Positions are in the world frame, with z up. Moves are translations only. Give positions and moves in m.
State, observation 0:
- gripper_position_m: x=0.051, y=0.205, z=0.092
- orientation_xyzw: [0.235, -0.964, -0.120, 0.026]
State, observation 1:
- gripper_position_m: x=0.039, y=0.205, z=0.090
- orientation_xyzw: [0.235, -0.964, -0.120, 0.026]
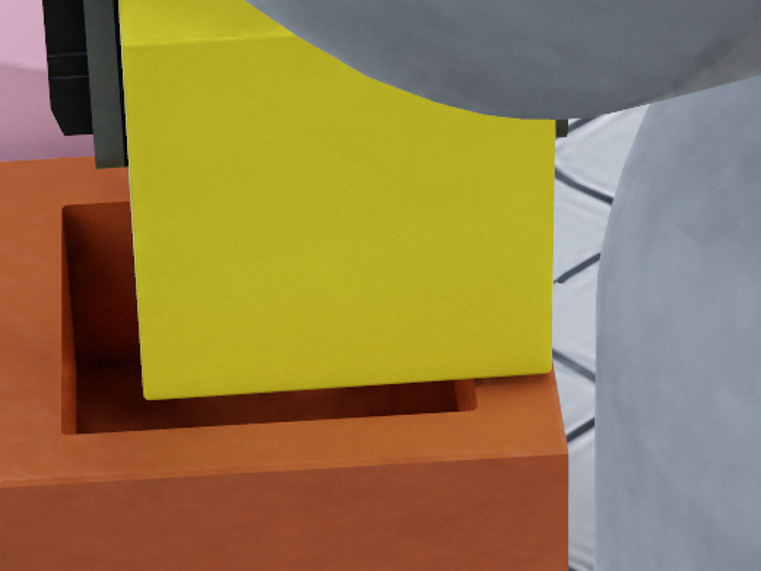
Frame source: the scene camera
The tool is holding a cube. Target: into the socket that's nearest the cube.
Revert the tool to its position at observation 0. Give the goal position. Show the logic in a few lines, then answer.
Now at x=0.039, y=0.205, z=0.090
Move by x=0.012, y=0.000, z=0.002
x: 0.039 + 0.012 = 0.051
y: 0.205 + 0.000 = 0.205
z: 0.090 + 0.002 = 0.092
Answer: x=0.051, y=0.205, z=0.092
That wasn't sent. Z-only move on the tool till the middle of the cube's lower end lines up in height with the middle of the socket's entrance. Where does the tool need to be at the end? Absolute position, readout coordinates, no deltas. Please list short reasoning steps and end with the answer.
Now at x=0.039, y=0.205, z=0.090
Move by x=0.000, y=0.000, z=-0.001
x: 0.039 + 0.000 = 0.039
y: 0.205 + 0.000 = 0.205
z: 0.090 - 0.001 = 0.089
Answer: x=0.039, y=0.205, z=0.089
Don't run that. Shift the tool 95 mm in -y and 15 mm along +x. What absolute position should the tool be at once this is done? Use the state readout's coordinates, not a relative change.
x=0.054, y=0.110, z=0.090
